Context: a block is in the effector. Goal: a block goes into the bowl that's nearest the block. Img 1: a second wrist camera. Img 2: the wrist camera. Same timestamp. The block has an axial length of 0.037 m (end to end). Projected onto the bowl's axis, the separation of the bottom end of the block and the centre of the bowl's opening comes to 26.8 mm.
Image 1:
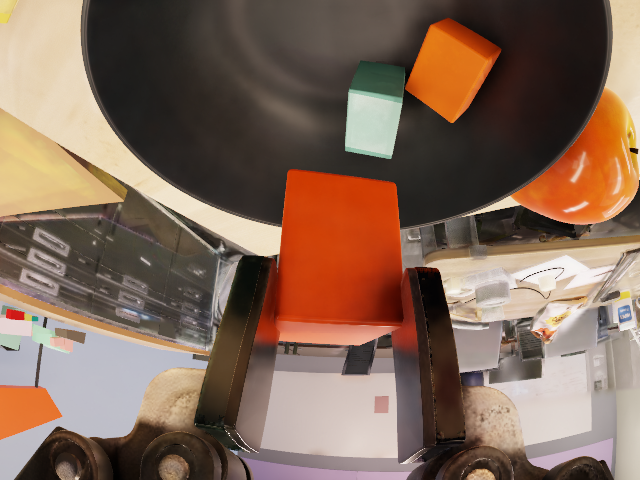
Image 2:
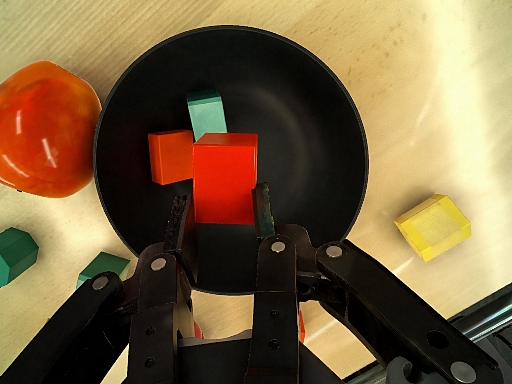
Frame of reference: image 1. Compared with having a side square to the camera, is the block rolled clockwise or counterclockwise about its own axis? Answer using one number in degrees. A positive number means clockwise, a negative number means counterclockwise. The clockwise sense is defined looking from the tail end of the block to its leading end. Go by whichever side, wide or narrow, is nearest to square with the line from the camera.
9.1
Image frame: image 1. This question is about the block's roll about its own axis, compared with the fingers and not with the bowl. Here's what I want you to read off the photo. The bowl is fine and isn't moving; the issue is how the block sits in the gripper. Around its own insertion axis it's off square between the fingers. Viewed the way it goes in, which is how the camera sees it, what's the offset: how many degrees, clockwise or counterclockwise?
10.0 degrees clockwise
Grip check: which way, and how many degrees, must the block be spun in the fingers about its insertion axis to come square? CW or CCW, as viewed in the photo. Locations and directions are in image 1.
CCW 10.0°
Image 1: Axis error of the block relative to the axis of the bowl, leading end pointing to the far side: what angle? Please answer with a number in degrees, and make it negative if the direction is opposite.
0.8
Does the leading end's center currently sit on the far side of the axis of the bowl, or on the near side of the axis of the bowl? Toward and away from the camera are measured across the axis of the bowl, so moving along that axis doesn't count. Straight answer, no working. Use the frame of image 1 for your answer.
Far side
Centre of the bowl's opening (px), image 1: (349, 116)
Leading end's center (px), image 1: (331, 209)
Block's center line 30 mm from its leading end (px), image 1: (327, 311)
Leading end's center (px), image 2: (231, 166)
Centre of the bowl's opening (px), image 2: (230, 175)
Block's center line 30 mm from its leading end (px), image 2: (225, 182)
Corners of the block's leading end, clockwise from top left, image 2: (204, 132), (257, 133), (256, 199), (206, 197)
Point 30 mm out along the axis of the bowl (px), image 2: (225, 189)
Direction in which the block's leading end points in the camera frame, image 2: [0.01, -0.30, 0.95]
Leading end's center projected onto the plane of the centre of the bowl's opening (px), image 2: (235, 157)
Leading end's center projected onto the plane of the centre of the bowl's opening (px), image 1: (333, 140)
